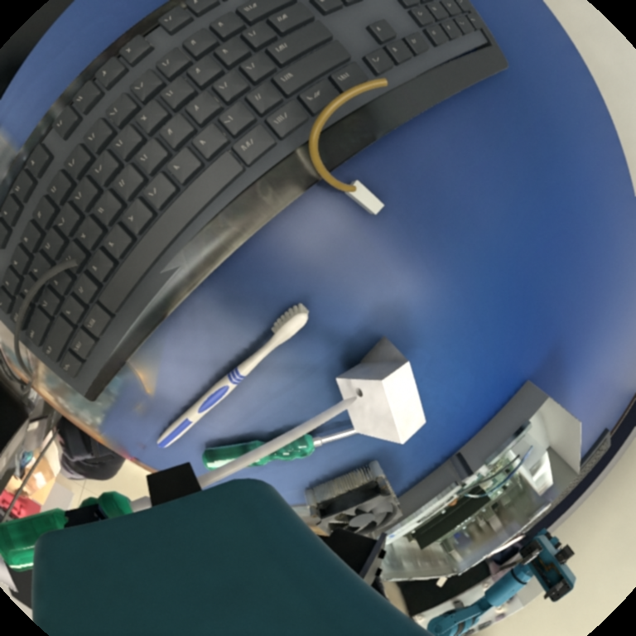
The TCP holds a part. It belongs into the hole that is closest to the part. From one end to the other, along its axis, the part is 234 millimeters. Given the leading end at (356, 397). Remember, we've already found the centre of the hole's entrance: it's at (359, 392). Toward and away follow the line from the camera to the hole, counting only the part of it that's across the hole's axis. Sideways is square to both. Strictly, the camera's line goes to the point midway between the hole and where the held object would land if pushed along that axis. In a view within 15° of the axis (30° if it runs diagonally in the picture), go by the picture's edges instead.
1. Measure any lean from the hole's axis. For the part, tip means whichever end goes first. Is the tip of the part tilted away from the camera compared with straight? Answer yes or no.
yes
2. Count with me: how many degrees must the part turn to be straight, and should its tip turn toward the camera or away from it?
7 degrees, toward the camera.
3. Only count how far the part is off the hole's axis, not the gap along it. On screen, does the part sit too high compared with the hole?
No
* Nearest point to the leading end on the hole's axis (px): (358, 393)
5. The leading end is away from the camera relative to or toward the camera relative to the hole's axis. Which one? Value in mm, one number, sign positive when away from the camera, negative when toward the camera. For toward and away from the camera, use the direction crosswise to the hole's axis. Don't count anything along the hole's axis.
5
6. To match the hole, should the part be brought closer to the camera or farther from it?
Closer
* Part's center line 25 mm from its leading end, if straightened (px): (328, 415)
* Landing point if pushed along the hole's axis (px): (357, 396)
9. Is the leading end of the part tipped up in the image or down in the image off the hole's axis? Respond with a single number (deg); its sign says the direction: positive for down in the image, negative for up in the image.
1
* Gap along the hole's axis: 1 mm
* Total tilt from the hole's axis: 7°
